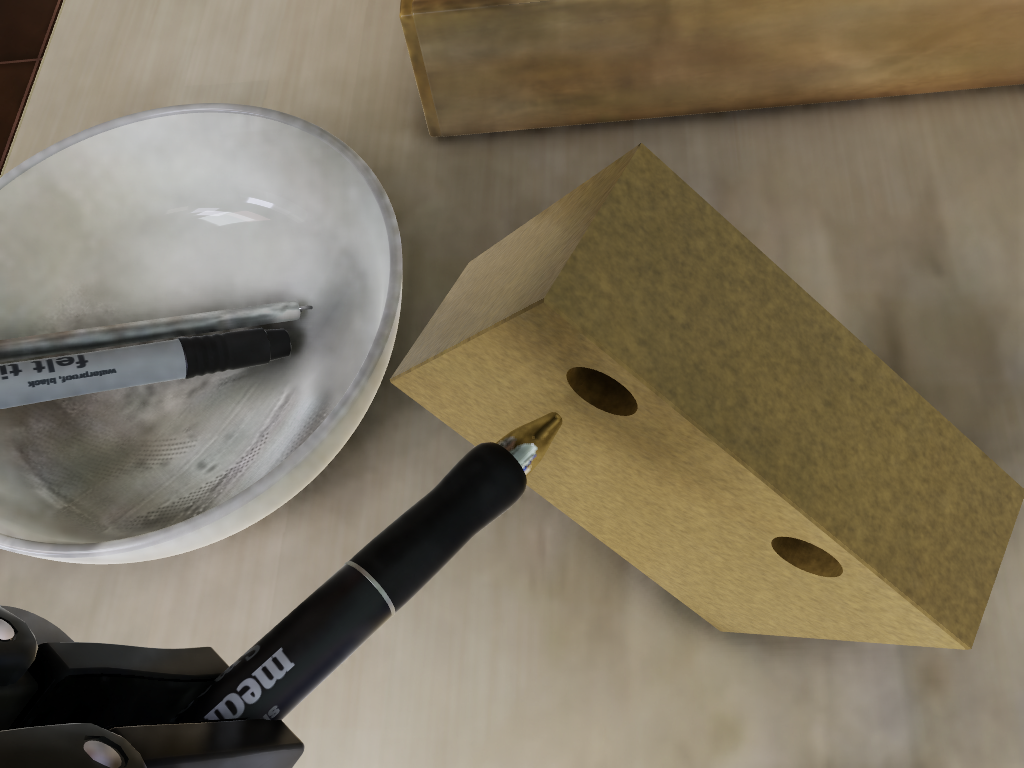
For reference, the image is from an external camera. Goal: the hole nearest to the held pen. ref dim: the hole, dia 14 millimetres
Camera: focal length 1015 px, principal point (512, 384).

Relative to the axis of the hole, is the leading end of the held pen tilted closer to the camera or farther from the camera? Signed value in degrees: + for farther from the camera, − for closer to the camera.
6

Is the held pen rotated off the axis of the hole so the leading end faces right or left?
Right

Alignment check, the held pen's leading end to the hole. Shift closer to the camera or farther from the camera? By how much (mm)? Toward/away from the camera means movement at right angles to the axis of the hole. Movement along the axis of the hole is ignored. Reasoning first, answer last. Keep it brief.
Leading end at (557, 417), hole at (601, 391)
Gap along the axis ≈ 5.3 mm
Pushed straight in, it lands at (570, 394)
Its miss has a component of 17.8 px farther from the camera
Scale that way ≈ 2.29 px/mm
Offset = 17.8 / 2.29 = 7.8 mm
Answer: Closer, 7.8 mm

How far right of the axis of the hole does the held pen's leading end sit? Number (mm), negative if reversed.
-4.6
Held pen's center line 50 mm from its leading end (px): (353, 604)
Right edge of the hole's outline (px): (636, 411)
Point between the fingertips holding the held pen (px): (226, 749)
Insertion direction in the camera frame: [0.48, -0.78, 0.39]
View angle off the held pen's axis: 62°
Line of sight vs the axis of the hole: 65°
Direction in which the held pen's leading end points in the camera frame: [0.67, -0.58, 0.45]
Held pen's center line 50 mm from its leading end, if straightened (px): (414, 661)
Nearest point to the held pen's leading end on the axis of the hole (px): (588, 415)
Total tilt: 16°
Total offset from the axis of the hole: 9.0 mm
